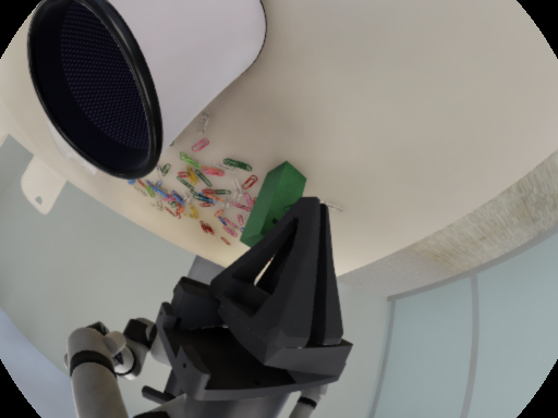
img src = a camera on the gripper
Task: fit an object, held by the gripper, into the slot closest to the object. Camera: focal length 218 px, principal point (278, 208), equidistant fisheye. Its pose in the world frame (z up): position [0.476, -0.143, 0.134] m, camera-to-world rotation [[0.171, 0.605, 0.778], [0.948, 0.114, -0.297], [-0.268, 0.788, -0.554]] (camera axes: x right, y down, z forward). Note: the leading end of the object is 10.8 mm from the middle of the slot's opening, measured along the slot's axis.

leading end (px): (284, 210)
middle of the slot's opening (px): (278, 223)
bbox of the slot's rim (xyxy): [271, 217, 284, 230]
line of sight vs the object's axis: 48°
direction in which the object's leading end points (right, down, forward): [-0.70, 0.22, 0.68]
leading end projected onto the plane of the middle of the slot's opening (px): (274, 214)
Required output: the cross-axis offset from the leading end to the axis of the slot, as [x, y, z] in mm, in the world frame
[4.3, 3.4, 4.3]
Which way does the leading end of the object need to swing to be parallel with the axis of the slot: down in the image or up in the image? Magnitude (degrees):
Hard to tell from this view: probably between 21° up and 15° down. A closer look or another angle would help.
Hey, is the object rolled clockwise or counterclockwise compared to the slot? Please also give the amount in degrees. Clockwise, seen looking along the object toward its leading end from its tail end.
Can't tell exactly from this view: somewhere between 15° clockwise and 18° counterclockwise. I'd look again from closer, or from another side.
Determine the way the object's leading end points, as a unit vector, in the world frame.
[0.55, -0.84, -0.02]
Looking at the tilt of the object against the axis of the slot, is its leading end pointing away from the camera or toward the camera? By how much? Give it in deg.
Can't tell exactly from this view: probably between 14° toward and 22° away. I'd look again from closer, or from another side.
